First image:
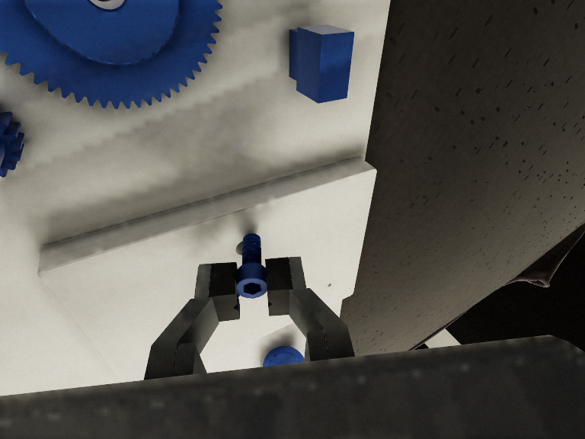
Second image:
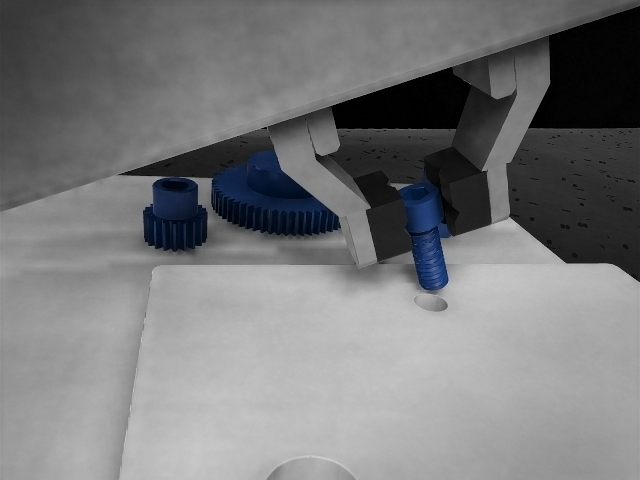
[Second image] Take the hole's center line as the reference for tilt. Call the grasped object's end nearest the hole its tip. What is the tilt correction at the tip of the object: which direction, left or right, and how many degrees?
Left, 19.6°
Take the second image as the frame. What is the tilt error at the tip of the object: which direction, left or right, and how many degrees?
Right, 19.6°
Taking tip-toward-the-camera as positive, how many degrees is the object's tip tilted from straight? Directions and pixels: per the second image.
-10.1 degrees
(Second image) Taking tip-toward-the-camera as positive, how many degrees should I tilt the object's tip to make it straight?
10.1 degrees
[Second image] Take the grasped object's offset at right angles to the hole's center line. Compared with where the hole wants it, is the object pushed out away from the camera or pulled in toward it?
Pushed out
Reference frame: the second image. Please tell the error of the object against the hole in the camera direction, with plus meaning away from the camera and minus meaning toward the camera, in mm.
+7 mm
